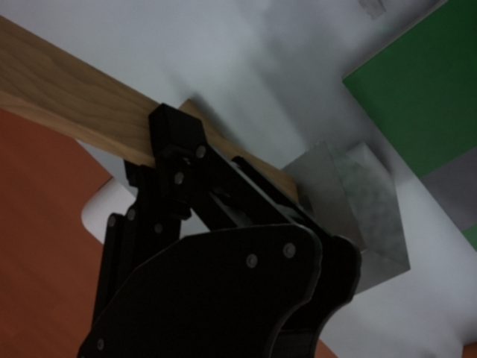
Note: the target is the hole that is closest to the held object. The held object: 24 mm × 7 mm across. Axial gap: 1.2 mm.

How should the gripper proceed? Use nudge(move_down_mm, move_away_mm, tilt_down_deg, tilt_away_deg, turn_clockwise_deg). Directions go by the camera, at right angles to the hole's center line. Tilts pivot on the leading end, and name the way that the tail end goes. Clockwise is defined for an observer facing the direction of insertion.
nudge(4.5, -11.7, -1, 1, -8)

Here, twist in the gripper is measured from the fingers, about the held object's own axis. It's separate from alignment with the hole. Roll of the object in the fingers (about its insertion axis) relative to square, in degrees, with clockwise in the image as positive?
7°

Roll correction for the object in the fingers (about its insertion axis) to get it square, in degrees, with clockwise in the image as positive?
-7°
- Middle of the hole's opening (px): (308, 221)
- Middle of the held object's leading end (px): (292, 202)
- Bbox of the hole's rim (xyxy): [294, 193, 323, 250]
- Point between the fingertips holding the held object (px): (159, 123)
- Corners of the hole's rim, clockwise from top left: (294, 202), (307, 193), (323, 241), (308, 250)
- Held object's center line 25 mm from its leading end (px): (257, 185)
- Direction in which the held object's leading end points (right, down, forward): [0.67, 0.32, 0.67]
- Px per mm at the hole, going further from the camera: 1.8
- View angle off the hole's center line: 38°
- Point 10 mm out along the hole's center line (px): (294, 214)
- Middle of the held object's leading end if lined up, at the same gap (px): (306, 220)
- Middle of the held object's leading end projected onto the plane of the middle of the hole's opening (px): (294, 203)
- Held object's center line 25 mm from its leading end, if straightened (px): (257, 184)
